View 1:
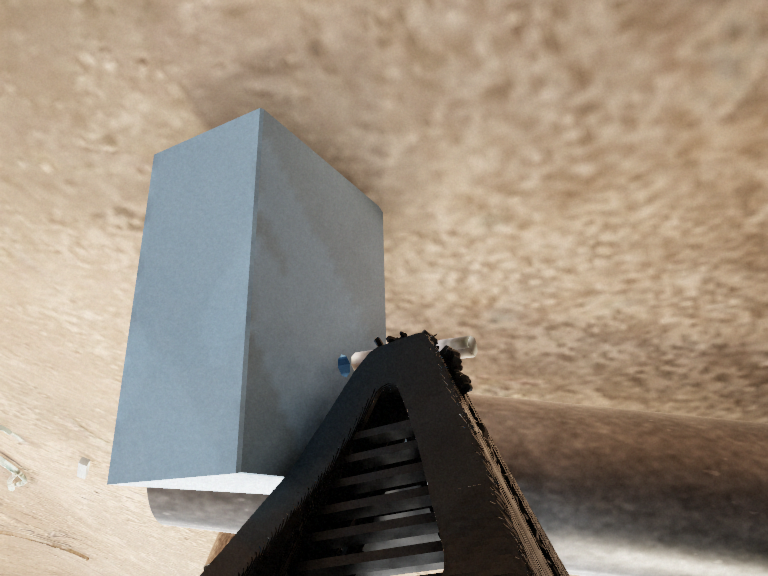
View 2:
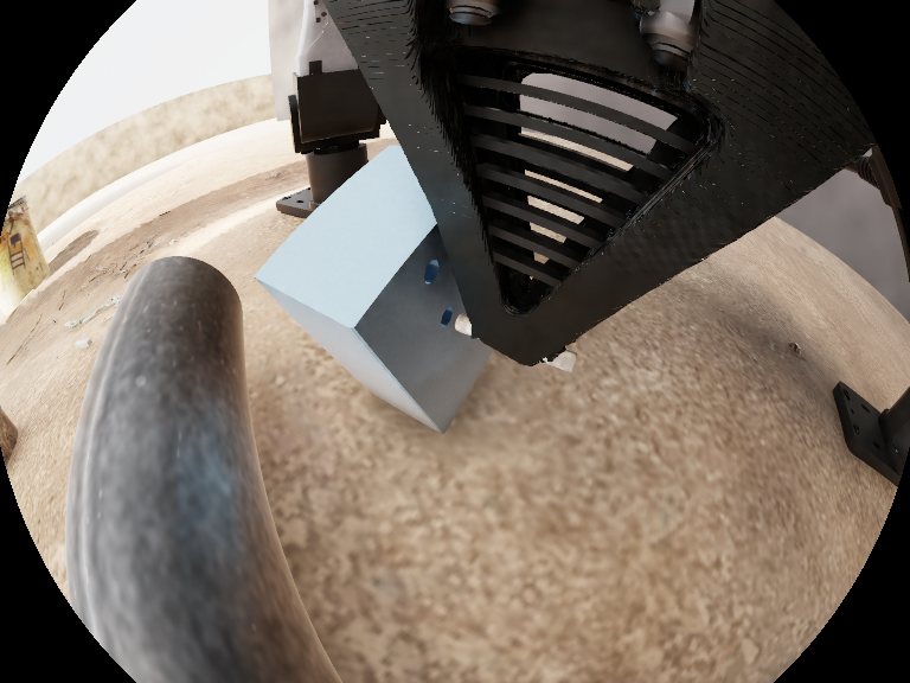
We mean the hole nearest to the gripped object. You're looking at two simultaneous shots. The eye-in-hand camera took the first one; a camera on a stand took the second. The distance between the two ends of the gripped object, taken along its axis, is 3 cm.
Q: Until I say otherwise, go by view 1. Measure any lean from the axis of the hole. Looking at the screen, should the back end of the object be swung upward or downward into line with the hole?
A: upward
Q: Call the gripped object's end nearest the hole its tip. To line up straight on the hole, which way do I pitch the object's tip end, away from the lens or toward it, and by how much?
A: Toward the lens, 3°
